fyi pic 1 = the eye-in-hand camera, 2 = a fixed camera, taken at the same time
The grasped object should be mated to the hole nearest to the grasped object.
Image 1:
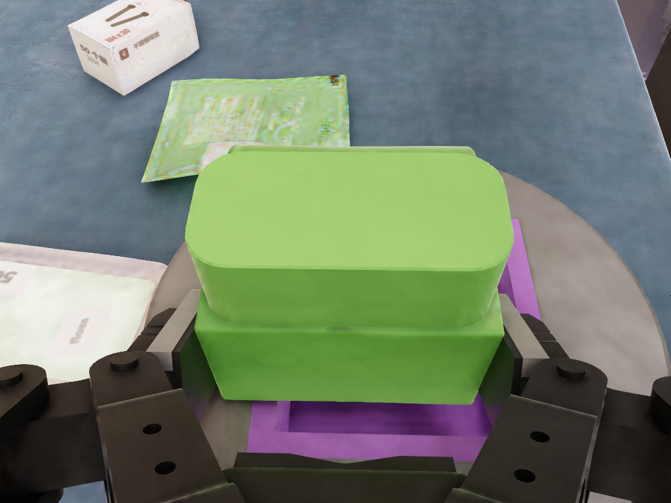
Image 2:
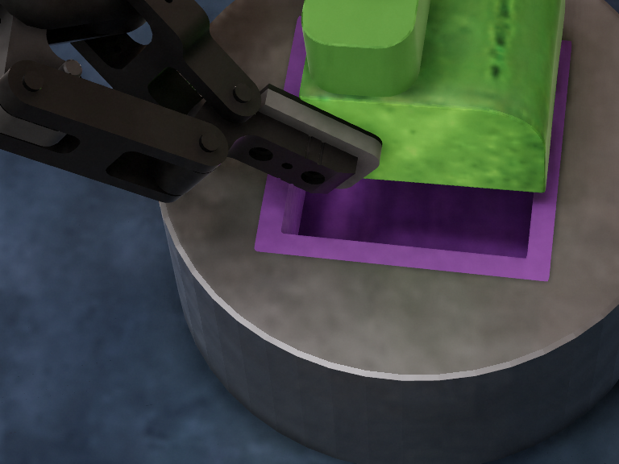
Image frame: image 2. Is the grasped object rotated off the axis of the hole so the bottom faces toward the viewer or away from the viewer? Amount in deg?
toward, 1 degree
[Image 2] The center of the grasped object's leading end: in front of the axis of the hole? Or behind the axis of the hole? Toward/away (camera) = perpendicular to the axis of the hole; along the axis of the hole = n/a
behind
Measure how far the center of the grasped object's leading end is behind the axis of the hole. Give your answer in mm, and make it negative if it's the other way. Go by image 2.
14
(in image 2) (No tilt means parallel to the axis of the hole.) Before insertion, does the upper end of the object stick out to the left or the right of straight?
left
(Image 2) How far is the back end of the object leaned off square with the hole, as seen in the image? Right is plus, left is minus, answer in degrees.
-3°
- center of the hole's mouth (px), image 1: (401, 321)
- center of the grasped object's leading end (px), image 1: (349, 295)
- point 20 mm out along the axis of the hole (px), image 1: (407, 280)
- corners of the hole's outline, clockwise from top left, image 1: (292, 230), (502, 233), (542, 437), (274, 432)
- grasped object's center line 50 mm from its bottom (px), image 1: (349, 175)
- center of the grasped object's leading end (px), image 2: (441, 89)
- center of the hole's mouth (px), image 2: (417, 142)
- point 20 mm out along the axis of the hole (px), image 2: (417, 102)
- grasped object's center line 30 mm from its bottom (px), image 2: (437, 24)
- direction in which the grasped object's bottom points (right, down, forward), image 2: [0.10, 0.52, 0.85]
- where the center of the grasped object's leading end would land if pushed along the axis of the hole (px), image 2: (441, 100)
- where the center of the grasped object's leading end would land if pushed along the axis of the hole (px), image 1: (348, 305)
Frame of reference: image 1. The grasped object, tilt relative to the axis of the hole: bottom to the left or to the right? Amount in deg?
0 degrees
